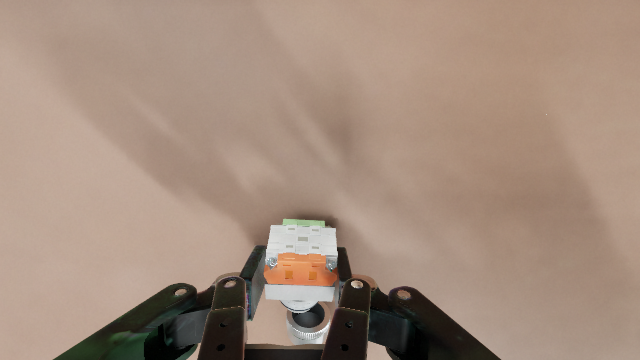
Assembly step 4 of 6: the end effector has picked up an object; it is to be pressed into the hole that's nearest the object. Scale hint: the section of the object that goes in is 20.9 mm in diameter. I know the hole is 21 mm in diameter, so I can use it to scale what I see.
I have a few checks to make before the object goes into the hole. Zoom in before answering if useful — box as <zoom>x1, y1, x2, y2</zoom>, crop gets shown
<zoom>200, 200, 360, 360</zoom>
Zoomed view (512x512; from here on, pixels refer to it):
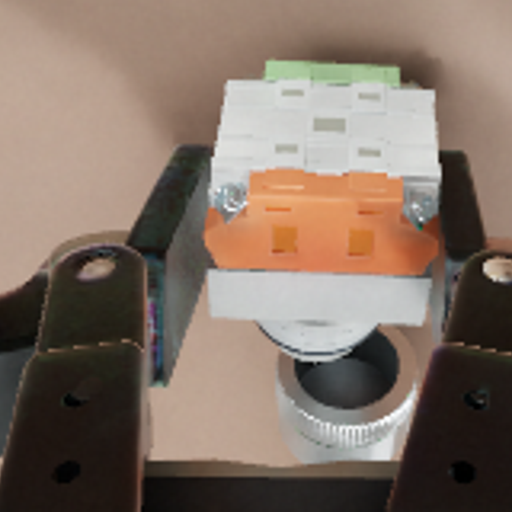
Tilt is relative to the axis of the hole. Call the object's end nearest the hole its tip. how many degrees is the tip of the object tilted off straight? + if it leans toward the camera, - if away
-15°
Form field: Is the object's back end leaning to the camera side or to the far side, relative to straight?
The back end leans 15° to the camera side.
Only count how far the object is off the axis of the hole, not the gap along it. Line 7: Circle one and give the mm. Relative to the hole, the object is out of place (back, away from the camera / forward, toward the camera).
Back, away from the camera, 2 mm
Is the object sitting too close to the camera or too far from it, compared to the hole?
Too far
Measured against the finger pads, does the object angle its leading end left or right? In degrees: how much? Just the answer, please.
left, 3 degrees
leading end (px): [317, 311]
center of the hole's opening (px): [347, 362]
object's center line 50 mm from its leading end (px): [328, 145]
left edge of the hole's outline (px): [293, 361]
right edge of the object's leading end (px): [370, 313]
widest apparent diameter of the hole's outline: 106 px
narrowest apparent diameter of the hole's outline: 87 px
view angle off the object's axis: 30 degrees
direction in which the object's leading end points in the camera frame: [-0.08, 0.81, 0.59]
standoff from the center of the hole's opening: 11 mm
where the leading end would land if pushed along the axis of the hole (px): [315, 353]
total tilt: 15 degrees
